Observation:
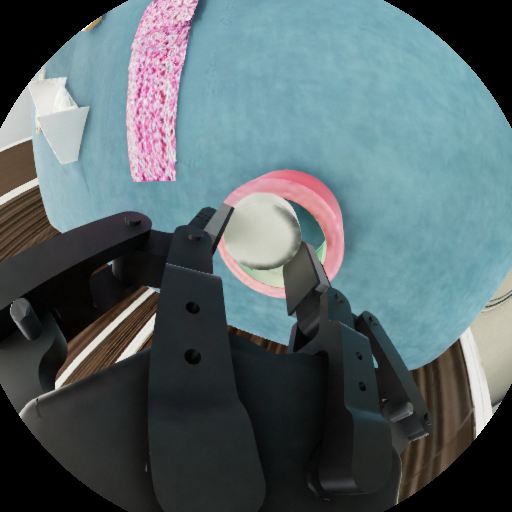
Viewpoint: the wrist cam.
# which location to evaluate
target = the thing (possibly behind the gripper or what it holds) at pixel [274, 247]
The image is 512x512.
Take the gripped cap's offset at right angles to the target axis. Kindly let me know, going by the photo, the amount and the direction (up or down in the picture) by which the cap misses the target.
Up, 24.9 mm

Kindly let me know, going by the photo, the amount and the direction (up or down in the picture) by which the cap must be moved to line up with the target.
Down, 24.9 mm

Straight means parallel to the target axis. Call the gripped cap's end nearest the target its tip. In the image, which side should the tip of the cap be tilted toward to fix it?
Right

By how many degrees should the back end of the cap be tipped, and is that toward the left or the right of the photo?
17°, toward the left.

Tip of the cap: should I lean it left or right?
Right.

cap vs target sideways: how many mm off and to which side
2.8 mm, left
